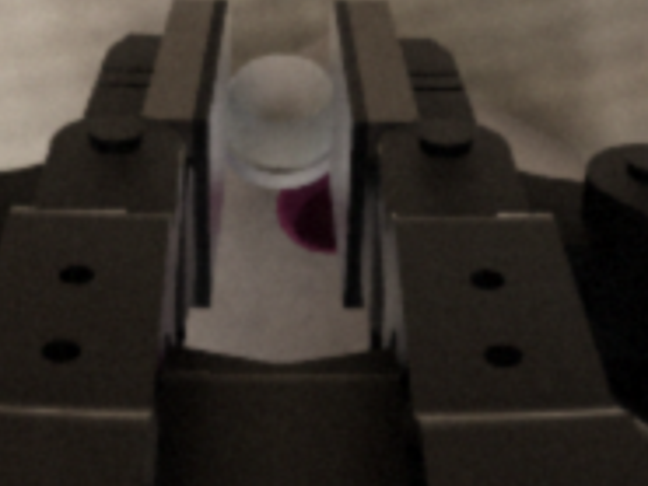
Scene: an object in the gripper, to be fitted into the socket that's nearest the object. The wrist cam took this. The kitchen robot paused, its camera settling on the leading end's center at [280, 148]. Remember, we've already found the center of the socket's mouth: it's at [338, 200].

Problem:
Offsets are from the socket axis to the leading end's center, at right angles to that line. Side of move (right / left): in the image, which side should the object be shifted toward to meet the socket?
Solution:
Right
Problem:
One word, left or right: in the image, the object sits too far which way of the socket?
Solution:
left
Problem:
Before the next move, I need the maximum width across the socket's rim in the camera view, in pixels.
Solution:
112 px
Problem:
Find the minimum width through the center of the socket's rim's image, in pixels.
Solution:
90 px
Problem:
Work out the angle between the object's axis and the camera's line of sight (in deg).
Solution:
44°
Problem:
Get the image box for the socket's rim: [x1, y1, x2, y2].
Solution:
[283, 155, 394, 247]
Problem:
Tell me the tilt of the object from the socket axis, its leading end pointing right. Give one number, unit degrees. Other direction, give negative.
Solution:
-17
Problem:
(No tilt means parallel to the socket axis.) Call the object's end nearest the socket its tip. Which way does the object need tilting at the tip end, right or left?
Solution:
Right
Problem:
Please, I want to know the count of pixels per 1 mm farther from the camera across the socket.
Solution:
6.1
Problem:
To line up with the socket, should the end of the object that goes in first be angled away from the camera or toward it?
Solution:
away
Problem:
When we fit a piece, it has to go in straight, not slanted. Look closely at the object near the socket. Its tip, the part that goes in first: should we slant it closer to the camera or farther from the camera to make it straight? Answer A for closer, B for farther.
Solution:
B
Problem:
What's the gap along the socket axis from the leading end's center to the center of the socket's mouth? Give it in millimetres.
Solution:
17.7 mm
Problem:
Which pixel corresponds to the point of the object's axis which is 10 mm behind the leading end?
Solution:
[281, 90]
